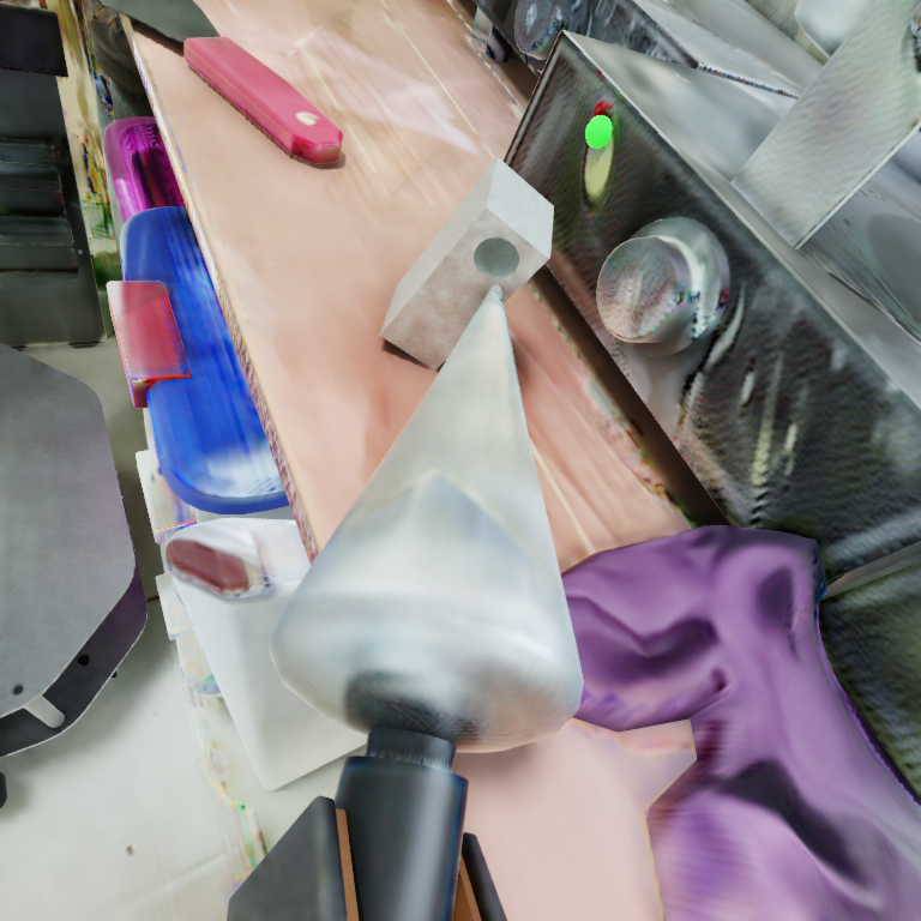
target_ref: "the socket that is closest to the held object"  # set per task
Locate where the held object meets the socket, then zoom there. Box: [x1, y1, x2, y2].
[390, 200, 590, 400]
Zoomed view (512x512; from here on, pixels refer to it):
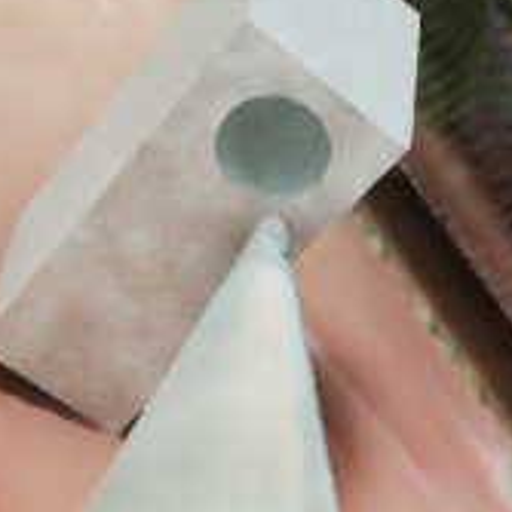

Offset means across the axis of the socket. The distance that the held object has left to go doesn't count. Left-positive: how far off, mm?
-2 mm

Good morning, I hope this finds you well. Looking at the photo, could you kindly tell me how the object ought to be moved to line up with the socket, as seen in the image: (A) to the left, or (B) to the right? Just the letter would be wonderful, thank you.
A

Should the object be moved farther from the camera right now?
No

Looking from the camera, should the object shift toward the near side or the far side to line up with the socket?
Near side
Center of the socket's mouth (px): (272, 150)
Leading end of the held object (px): (273, 221)
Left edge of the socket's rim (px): (215, 140)
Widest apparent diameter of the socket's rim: 117 px
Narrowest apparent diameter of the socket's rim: 105 px
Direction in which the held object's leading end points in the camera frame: [0.15, -0.78, 0.60]
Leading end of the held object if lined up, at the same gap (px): (272, 151)
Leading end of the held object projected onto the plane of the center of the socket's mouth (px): (273, 219)
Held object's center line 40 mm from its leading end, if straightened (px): (242, 405)
